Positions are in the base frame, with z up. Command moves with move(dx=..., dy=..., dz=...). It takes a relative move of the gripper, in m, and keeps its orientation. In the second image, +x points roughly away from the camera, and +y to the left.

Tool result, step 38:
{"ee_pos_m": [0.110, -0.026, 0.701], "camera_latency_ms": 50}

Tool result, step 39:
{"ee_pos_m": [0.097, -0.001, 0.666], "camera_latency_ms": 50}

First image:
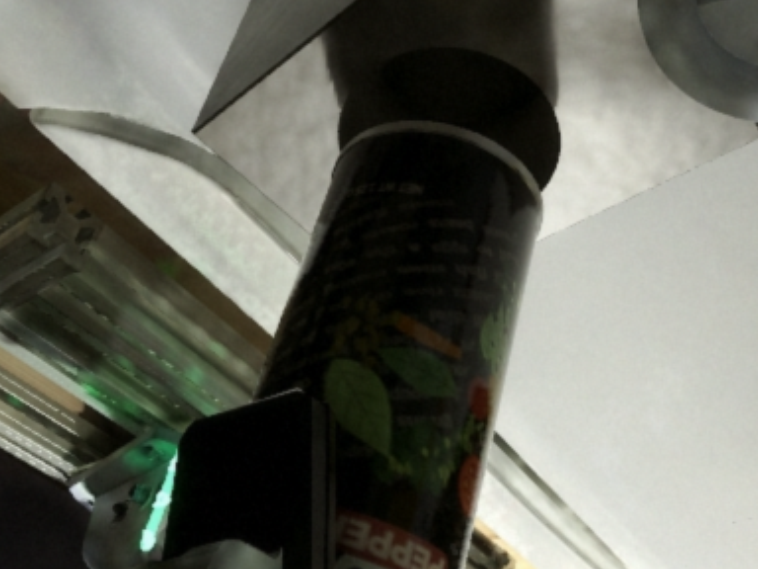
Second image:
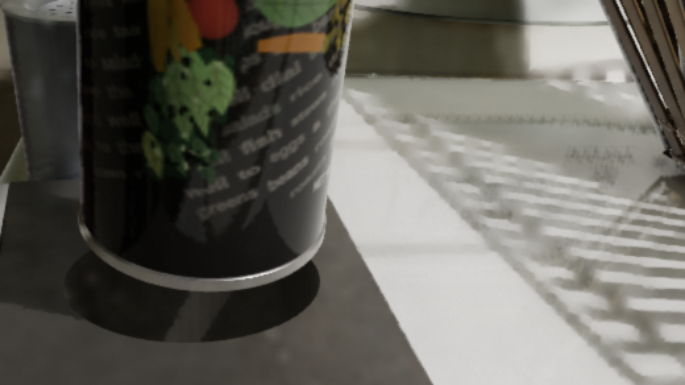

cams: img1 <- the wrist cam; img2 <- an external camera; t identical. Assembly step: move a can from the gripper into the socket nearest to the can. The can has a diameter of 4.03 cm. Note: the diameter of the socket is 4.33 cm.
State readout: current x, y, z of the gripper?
[0.097, -0.001, 0.666]

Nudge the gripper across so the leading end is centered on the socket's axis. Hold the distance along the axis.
move(dx=0.002, dy=0.002, dz=0.000)

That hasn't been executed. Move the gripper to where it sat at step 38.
move(dx=0.013, dy=-0.025, dz=0.035)

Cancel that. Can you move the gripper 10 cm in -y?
move(dx=0.000, dy=-0.100, dz=0.000)
